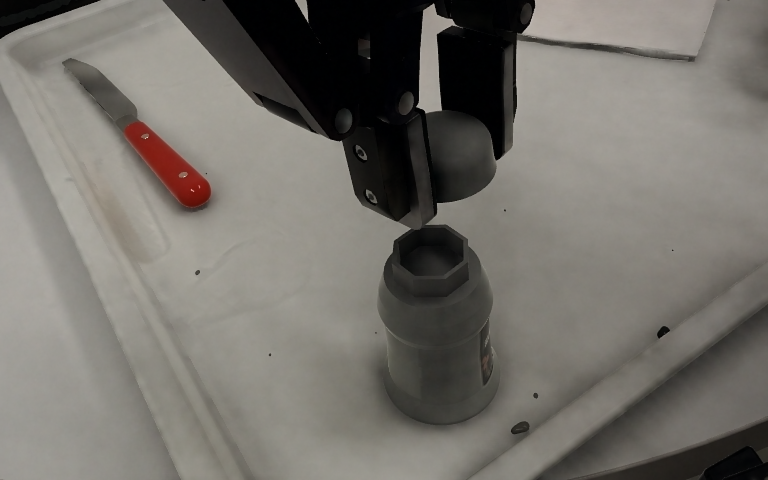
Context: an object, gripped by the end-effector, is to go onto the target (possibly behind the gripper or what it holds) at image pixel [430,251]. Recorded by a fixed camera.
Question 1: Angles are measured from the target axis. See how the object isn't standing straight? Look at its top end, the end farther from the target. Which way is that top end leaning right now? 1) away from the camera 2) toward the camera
1
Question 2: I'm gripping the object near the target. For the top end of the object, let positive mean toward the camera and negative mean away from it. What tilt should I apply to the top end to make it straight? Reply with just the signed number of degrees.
2
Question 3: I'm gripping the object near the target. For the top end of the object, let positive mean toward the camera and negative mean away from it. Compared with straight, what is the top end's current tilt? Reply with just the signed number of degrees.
-2
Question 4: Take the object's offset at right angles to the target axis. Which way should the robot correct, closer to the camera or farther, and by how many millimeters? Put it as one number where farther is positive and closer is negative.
-10 mm
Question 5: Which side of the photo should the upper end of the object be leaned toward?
The right.
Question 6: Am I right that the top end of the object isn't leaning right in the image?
Yes
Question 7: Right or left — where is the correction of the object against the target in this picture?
Left
